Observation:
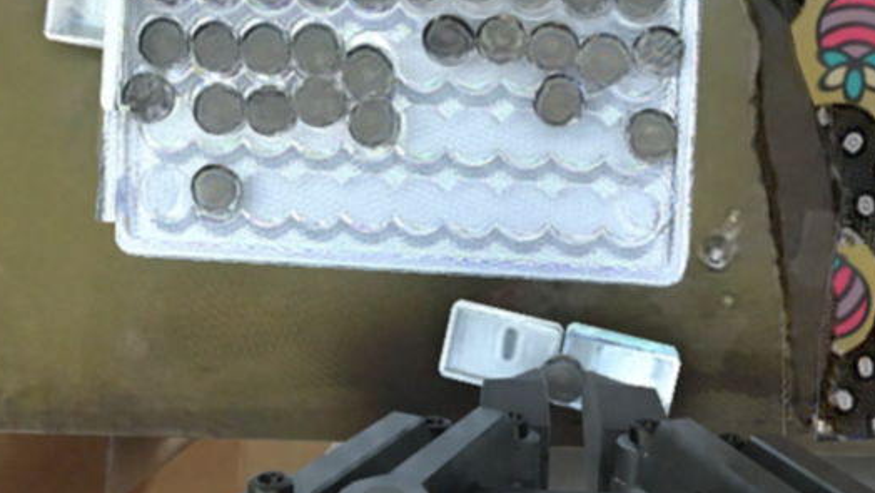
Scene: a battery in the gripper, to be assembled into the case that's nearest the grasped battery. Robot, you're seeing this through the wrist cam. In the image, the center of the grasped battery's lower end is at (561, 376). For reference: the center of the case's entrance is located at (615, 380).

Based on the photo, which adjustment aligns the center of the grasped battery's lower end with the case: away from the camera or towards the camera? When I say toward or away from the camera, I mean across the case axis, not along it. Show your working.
Leading end at (561, 376), case at (615, 380)
Gap along the axis ≈ 3.5 mm
Pushed straight in, it lands at (562, 371)
Its miss has a component of 3.9 px towards the camera
Scale that way ≈ 4.17 px/mm
Offset = 3.9 / 4.17 = 0.9 mm
Final answer: away
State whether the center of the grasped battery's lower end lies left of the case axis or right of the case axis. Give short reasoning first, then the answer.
Leading end at (561, 376), case at (615, 380)
Gap along the axis ≈ 3.5 mm
Pushed straight in, it lands at (562, 371)
Its miss has a component of 53.4 px left
Scale that way ≈ 4.28 px/mm
Offset = 53.4 / 4.28 = 12.5 mm
Final answer: left
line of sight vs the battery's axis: 19°
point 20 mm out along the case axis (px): (615, 410)
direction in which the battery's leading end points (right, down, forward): [0.02, -0.08, 1.00]
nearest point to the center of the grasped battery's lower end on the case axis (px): (615, 385)
